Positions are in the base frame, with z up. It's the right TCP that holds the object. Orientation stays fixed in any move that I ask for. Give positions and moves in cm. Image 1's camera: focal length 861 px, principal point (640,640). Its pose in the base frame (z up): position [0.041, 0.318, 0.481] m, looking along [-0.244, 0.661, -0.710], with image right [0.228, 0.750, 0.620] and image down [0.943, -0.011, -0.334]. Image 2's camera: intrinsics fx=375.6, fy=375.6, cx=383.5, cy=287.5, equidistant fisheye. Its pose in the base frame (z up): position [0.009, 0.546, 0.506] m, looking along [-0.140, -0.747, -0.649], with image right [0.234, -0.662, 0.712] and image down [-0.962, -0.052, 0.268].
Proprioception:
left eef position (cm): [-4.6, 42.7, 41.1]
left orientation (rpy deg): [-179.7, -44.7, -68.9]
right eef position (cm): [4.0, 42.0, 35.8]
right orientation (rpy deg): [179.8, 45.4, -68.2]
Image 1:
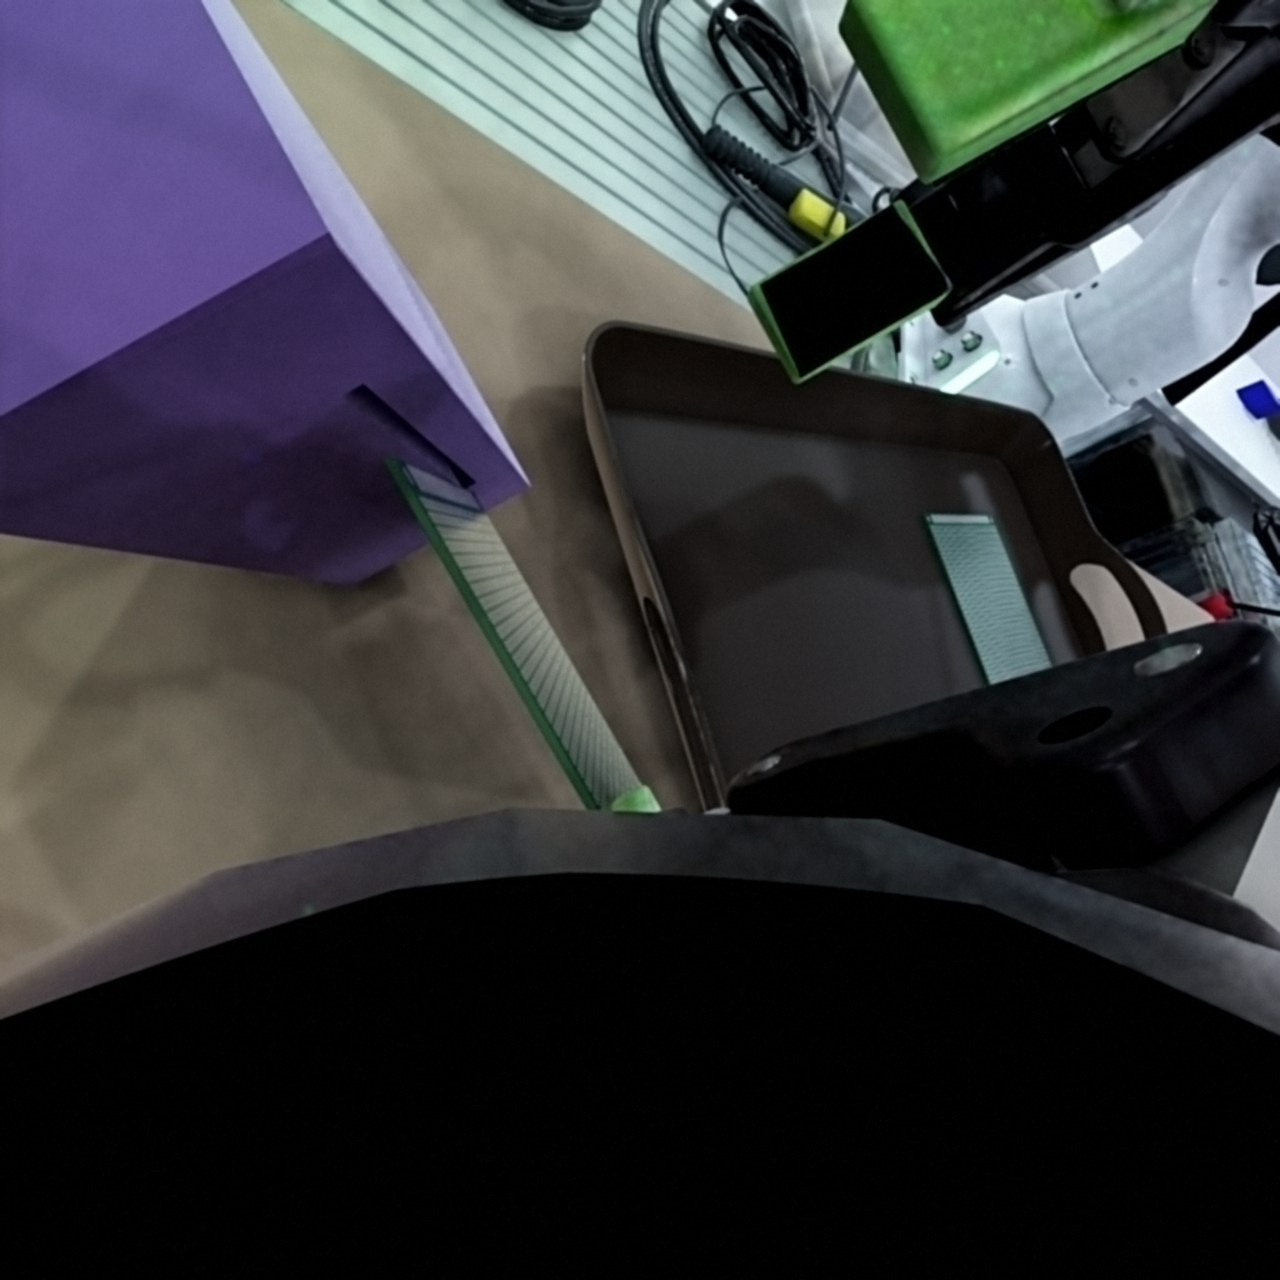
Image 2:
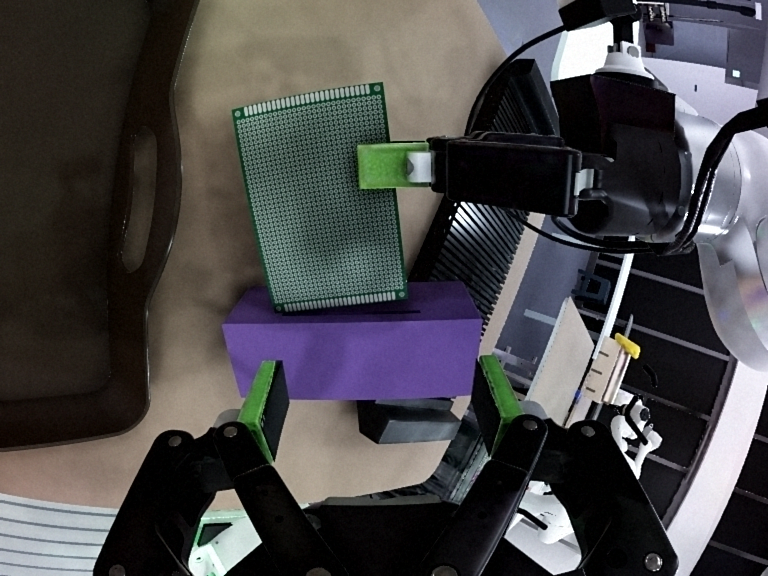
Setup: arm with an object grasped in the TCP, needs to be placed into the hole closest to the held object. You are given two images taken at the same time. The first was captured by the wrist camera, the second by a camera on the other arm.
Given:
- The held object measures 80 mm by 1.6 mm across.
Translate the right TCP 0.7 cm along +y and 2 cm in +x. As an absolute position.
[6.0, 42.7, 35.8]
